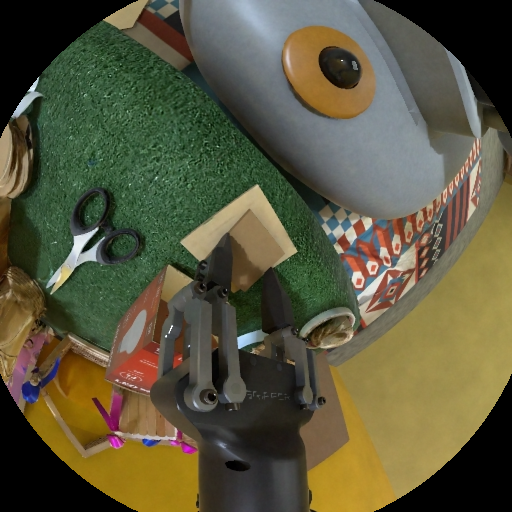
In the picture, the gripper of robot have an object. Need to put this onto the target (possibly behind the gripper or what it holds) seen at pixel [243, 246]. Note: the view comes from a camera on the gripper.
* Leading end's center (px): (246, 253)
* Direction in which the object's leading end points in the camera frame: [-0.23, -0.51, 0.83]
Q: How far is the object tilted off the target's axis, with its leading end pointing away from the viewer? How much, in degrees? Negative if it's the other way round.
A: 1.7
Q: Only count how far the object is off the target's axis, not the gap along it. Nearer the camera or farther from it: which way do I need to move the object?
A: Nearer the camera.
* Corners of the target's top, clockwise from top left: (179, 242), (257, 184), (299, 251), (234, 293)
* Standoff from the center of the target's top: 1.7 mm
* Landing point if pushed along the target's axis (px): (245, 252)
